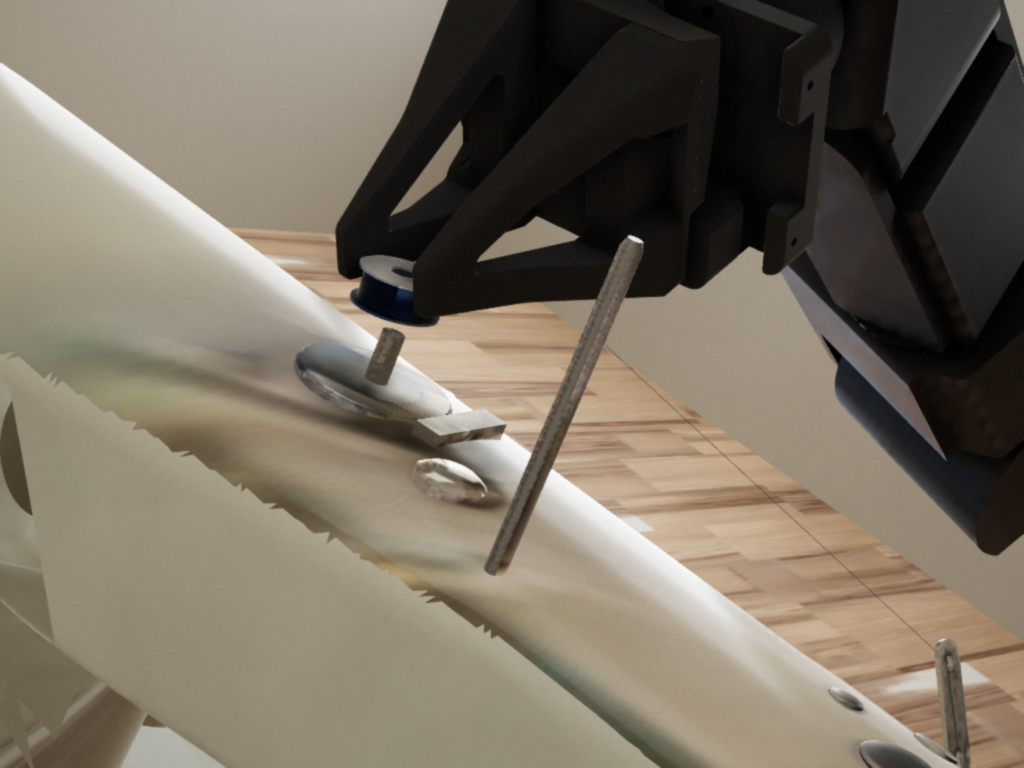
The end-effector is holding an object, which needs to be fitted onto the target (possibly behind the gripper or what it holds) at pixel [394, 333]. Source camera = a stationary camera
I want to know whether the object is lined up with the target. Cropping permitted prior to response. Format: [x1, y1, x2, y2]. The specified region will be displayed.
[330, 230, 470, 370]
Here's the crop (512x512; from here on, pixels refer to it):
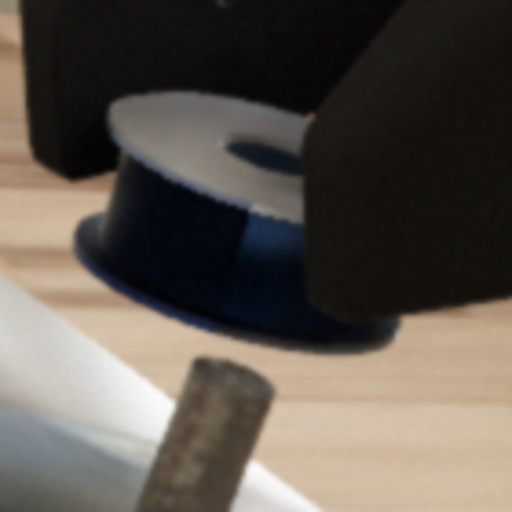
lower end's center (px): (235, 286)
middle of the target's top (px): (234, 377)
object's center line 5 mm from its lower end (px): (257, 212)
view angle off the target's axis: 71°
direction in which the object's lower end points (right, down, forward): [-0.29, 0.91, 0.31]
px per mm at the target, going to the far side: 5.3

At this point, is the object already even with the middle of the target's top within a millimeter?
no
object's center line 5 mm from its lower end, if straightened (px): (263, 214)
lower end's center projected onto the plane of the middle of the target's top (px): (207, 357)

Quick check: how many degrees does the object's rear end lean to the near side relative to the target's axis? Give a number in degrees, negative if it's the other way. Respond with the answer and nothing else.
-1

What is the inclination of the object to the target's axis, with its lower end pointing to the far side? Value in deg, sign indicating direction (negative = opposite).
-1

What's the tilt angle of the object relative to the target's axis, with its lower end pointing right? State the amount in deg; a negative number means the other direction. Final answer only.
5

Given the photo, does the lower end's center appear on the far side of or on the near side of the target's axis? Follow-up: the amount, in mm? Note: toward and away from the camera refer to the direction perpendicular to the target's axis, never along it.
far side, 2 mm

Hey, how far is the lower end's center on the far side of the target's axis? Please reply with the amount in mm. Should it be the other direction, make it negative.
2
